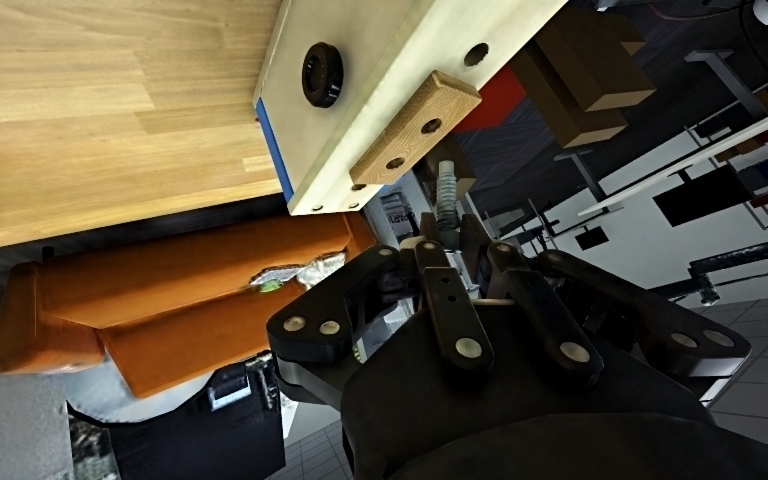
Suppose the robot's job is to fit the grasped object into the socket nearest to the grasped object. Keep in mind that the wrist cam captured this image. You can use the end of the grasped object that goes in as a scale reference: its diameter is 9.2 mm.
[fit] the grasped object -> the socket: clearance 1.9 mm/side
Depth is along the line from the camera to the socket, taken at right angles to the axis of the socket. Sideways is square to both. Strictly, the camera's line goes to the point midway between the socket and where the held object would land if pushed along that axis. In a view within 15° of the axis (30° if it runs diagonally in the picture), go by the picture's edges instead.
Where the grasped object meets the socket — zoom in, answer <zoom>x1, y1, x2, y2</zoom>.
<zoom>370, 120, 490, 240</zoom>
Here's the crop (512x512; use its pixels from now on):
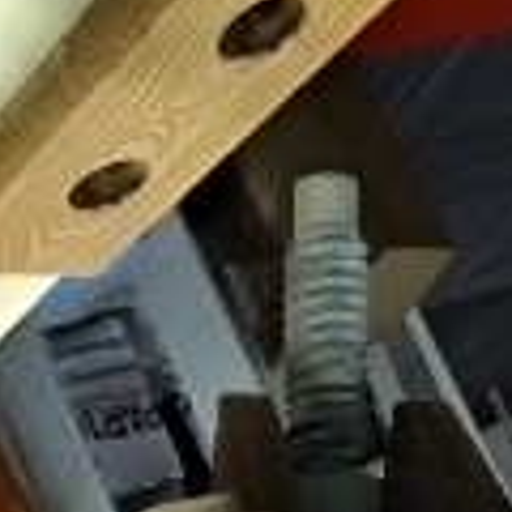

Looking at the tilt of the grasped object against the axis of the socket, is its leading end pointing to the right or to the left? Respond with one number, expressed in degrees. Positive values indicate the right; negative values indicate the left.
23.6

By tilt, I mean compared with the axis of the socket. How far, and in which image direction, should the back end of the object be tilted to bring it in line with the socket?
23.6° to the right

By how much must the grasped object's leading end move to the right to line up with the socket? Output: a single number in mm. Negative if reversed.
1.8

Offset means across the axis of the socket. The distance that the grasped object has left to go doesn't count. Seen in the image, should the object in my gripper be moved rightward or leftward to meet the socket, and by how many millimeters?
Rightward, 1.8 mm
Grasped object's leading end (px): (325, 184)
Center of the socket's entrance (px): (262, 29)
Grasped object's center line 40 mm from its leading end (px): (326, 470)
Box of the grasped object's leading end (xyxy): [294, 170, 357, 197]
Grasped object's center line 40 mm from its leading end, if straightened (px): (456, 442)
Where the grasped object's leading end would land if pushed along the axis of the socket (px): (250, 36)
